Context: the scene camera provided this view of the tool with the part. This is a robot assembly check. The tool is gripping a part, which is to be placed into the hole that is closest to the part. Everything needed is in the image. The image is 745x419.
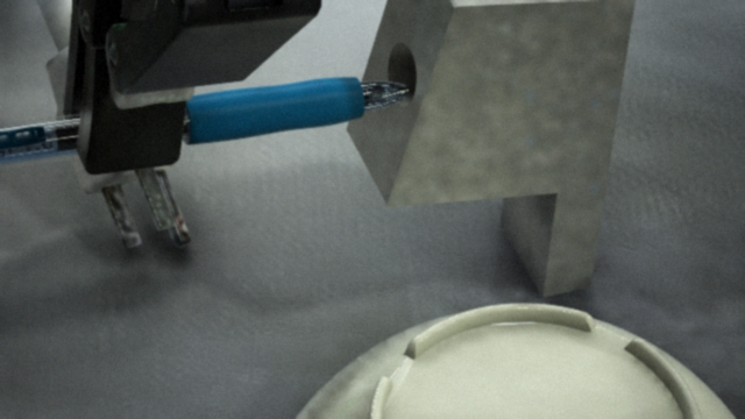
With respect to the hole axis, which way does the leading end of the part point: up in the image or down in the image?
Up
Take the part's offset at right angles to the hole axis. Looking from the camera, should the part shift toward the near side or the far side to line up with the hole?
Far side
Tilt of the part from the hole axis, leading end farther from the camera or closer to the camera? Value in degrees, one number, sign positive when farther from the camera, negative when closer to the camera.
-5
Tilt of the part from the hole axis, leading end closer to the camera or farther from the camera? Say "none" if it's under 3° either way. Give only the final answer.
Closer
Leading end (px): (406, 90)
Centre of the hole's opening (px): (402, 74)
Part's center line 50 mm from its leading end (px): (201, 119)
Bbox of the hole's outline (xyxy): [388, 42, 416, 106]
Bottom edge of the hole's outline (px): (403, 106)
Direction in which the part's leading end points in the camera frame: [0.93, -0.14, 0.35]
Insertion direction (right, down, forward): [0.90, -0.08, 0.43]
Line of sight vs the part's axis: 68°
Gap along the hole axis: 1.5 mm
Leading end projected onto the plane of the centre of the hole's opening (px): (411, 90)
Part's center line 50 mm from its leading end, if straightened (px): (206, 103)
